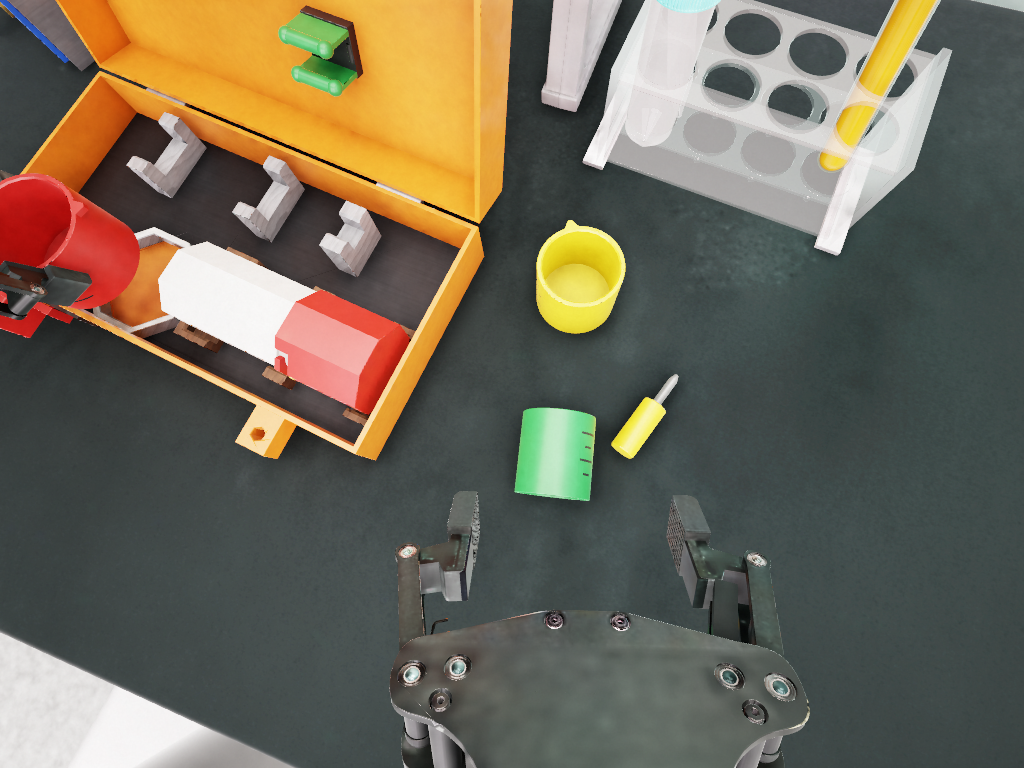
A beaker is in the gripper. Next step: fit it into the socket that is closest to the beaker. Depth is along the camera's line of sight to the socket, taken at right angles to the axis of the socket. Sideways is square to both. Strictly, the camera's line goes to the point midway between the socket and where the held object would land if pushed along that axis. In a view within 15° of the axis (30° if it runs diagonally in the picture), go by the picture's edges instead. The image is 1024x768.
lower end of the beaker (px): (91,262)
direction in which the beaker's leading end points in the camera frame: [0.04, 0.20, 0.98]
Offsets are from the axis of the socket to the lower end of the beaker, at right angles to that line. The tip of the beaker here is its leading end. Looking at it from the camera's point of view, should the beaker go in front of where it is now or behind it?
front
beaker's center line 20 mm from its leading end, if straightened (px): (60,244)
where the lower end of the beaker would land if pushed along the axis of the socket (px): (133,285)
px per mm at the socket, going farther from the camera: 1.4
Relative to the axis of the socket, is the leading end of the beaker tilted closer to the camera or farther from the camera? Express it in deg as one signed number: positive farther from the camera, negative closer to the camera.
1
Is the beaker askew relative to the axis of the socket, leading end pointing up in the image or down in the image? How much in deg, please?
2° up
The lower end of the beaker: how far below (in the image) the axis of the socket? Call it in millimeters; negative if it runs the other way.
6.0
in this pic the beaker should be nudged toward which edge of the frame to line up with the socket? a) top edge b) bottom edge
a
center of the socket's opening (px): (141,278)
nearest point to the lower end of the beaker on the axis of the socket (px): (101,255)
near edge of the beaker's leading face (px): (130,284)
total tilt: 2°
